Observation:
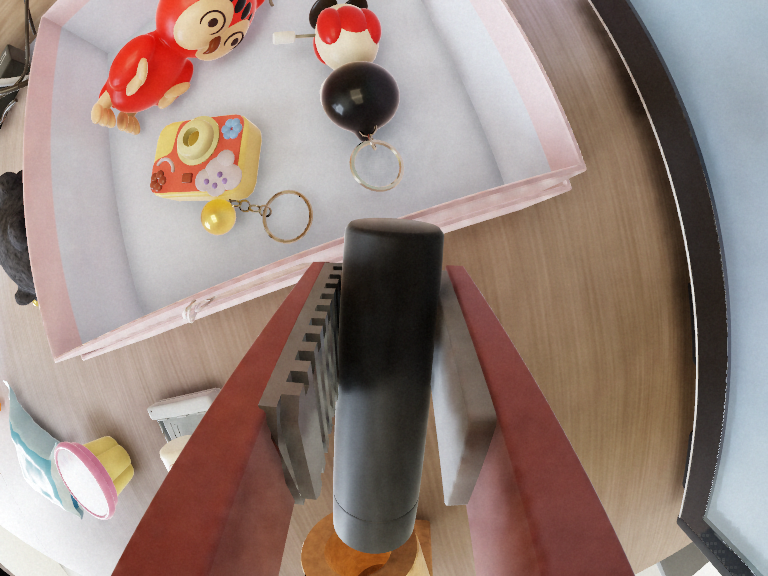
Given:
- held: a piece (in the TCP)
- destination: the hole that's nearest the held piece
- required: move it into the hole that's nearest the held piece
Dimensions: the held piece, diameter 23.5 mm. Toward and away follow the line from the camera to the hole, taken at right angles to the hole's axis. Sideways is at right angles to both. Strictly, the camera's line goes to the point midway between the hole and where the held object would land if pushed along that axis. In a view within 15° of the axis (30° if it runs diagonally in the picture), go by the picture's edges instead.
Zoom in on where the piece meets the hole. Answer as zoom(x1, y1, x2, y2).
zoom(70, 146, 500, 576)
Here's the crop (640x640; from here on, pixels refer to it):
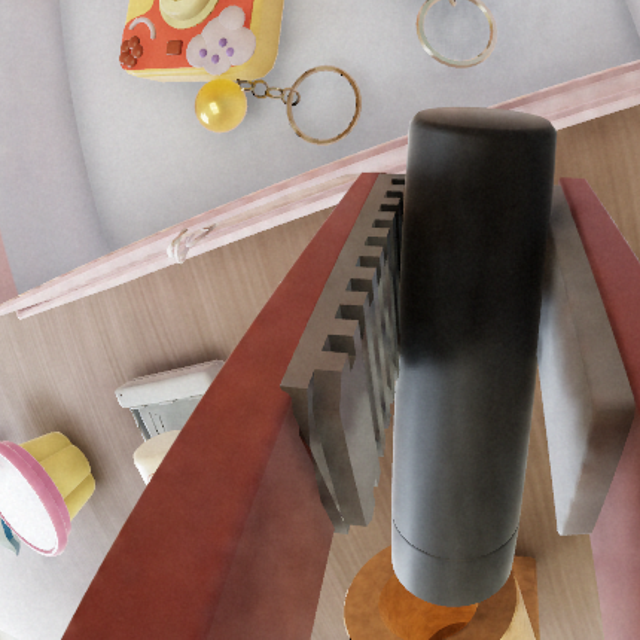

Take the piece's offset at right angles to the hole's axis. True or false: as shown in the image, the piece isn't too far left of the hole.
True

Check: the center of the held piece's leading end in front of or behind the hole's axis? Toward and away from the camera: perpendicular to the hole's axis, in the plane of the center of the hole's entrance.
In front
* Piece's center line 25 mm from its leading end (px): (458, 482)
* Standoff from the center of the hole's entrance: 22.5 mm
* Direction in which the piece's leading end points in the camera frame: [-0.06, 0.94, 0.33]

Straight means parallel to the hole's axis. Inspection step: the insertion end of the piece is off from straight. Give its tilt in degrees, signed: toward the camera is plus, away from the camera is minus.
-7°

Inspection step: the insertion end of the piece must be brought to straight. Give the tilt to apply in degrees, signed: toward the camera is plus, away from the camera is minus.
7°
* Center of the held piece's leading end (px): (452, 559)
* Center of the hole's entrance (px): (427, 599)
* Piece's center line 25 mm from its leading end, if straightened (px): (419, 482)

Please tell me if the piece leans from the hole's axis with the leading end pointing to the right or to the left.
Left

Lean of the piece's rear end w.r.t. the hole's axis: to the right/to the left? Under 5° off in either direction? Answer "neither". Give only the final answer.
Right
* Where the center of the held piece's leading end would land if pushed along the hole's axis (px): (474, 607)
